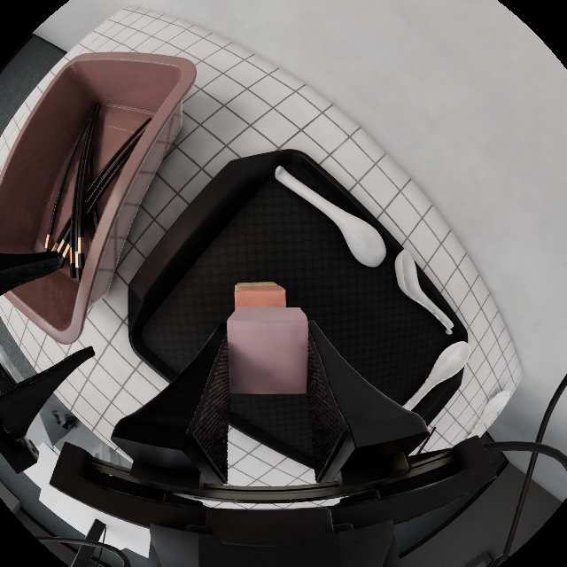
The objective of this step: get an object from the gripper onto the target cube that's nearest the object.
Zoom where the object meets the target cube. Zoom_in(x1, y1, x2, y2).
zoom_in(180, 260, 310, 390)
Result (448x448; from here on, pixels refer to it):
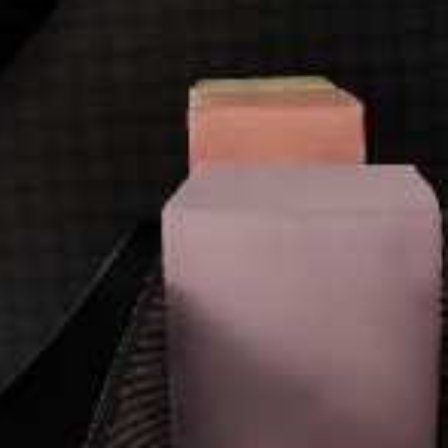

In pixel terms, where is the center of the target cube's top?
(278, 193)

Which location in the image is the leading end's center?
(305, 267)

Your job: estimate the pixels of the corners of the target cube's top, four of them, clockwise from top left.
(186, 107), (364, 102), (368, 273), (196, 280)

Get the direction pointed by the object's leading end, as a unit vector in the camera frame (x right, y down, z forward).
[-0.05, -0.07, 1.00]

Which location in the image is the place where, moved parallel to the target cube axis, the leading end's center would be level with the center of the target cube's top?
(296, 219)

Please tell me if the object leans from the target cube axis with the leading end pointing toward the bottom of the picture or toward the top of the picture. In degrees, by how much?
down, 1°

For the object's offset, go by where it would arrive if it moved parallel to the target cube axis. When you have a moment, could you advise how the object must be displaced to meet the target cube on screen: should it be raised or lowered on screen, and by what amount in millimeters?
Raised, 5.4 mm

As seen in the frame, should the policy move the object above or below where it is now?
Above

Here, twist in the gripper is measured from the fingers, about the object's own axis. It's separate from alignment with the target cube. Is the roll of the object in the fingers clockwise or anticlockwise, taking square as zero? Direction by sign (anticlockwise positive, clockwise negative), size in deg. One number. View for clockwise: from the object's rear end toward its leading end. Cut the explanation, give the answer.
-1

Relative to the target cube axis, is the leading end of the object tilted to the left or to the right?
right

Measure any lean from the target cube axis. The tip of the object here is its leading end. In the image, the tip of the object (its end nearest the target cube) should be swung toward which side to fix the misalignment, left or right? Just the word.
left
